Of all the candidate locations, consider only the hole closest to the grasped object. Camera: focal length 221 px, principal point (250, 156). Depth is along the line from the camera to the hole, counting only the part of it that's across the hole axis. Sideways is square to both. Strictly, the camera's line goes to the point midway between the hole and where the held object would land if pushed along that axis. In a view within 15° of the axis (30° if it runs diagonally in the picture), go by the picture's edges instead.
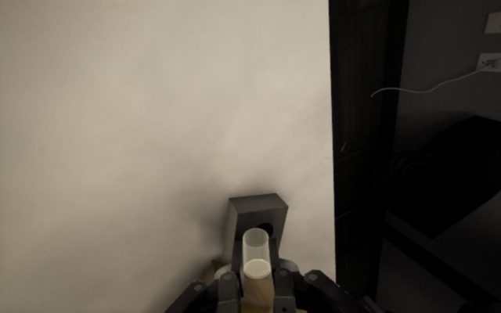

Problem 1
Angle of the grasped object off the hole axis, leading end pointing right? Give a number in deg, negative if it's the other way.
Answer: +20
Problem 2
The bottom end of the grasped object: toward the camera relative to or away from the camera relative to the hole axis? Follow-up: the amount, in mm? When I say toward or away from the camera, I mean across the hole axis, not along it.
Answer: 5.4 mm toward
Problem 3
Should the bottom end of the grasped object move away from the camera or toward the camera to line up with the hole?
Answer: Away
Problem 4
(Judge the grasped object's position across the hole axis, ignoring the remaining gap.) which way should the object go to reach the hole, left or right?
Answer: right
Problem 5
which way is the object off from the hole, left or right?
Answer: left
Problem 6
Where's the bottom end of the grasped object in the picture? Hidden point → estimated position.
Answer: (255, 238)
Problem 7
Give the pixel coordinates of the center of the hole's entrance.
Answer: (262, 233)
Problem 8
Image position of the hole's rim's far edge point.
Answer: (266, 240)
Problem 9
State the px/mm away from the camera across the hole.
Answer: 0.7
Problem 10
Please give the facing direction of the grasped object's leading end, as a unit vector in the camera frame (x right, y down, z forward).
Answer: [-0.01, -0.41, 0.91]
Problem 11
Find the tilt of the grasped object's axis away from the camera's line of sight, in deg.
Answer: 44
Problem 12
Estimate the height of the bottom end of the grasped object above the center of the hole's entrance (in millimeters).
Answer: 4.8
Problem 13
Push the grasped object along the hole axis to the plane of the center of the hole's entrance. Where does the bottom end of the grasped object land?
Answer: (253, 234)
